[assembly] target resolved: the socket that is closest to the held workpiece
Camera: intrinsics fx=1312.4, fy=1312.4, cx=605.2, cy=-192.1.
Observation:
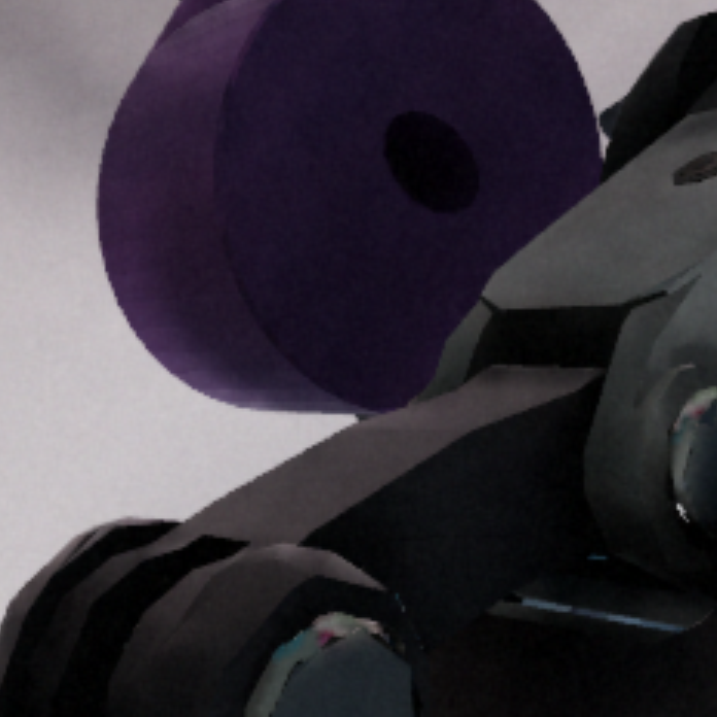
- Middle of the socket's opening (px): (432, 162)
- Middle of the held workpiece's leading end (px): (611, 128)
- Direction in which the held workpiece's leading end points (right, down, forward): [-0.70, 0.28, 0.66]
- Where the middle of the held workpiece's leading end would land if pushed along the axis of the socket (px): (493, 151)
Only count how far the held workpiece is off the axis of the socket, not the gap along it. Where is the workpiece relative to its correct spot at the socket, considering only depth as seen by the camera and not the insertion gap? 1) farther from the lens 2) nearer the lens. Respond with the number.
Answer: 1
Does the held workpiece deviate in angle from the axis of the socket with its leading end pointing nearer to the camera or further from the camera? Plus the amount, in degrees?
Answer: 3° nearer
